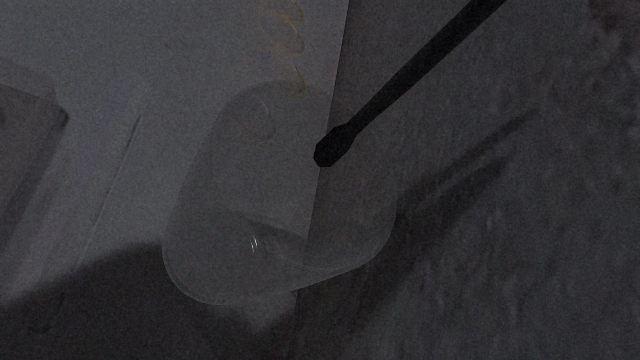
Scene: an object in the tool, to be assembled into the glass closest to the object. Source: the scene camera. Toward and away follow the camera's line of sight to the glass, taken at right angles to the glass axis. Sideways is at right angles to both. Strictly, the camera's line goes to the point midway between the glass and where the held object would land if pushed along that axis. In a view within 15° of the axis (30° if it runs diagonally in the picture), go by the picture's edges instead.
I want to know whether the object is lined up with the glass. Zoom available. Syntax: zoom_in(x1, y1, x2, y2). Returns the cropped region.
zoom_in(190, 20, 520, 350)
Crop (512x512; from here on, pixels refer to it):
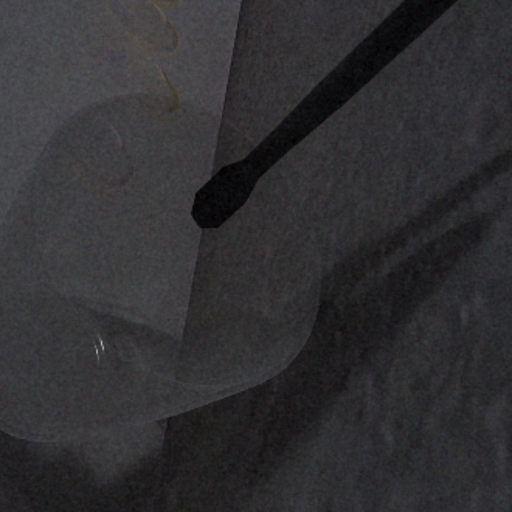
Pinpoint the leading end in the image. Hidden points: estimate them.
(196, 220)
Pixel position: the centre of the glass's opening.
(193, 229)
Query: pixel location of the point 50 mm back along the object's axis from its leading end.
(374, 53)
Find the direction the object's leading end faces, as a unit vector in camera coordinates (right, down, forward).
[-0.56, 0.49, 0.67]
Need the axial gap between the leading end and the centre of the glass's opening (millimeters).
2 mm
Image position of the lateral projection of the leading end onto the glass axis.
(198, 225)
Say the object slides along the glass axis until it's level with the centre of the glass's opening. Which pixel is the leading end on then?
(190, 225)
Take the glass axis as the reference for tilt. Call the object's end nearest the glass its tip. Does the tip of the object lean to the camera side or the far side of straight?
It leans to the camera side, by 8°.
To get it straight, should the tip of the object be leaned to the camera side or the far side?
Lean it 8° to the far side.
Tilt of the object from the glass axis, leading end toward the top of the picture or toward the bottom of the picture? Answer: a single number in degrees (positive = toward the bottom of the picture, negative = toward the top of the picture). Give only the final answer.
1
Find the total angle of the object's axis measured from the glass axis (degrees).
8°
